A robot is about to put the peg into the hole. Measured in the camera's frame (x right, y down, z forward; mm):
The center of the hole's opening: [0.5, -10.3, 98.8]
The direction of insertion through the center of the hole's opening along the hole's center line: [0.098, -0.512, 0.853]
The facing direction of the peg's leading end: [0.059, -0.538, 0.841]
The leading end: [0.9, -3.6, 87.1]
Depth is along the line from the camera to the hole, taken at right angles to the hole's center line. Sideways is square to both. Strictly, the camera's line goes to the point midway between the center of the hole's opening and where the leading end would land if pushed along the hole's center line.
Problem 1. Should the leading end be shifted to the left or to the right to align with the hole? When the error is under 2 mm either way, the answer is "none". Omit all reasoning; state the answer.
none

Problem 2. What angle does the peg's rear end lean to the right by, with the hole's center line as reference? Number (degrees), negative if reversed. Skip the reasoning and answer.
+2

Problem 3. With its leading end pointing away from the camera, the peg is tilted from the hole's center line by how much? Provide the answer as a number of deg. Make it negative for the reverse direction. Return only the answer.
-1

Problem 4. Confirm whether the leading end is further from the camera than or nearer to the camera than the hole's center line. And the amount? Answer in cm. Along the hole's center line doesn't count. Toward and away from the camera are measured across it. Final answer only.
nearer, 0.06 cm
